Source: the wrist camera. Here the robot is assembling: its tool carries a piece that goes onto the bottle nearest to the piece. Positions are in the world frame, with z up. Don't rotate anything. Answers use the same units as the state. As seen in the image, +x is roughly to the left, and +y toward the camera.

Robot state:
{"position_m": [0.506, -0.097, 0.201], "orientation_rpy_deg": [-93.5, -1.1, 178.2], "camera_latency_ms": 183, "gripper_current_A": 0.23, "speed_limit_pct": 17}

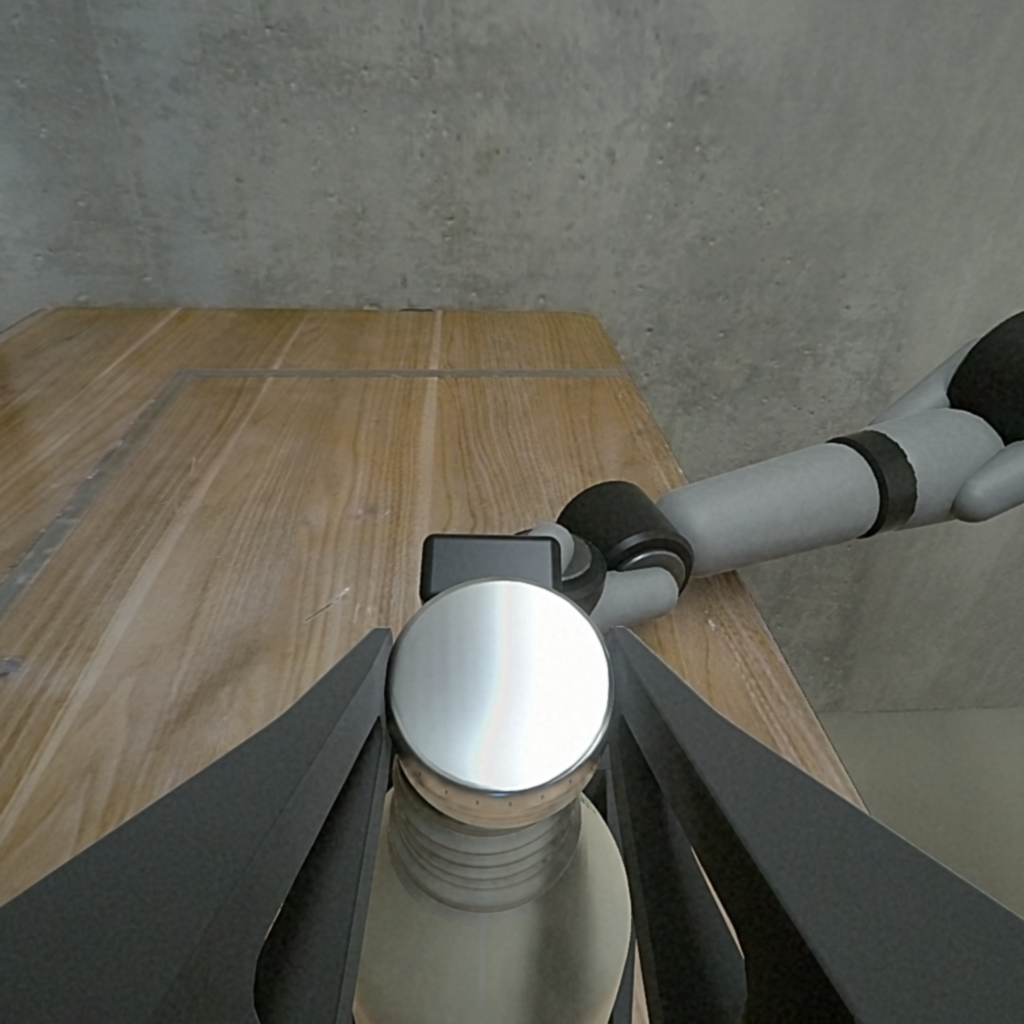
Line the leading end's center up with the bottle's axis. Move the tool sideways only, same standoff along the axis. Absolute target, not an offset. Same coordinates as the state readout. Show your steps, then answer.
Now at [0.506, -0.097, 0.201]
Move by [0.002, 0.001, 0.000]
x: 0.506 + 0.002 = 0.508
y: -0.097 + 0.001 = -0.096
z: 0.201 + 0.000 = 0.201
=> [0.508, -0.096, 0.201]
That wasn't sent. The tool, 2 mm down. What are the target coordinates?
[0.506, -0.097, 0.199]
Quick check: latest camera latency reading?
183 ms
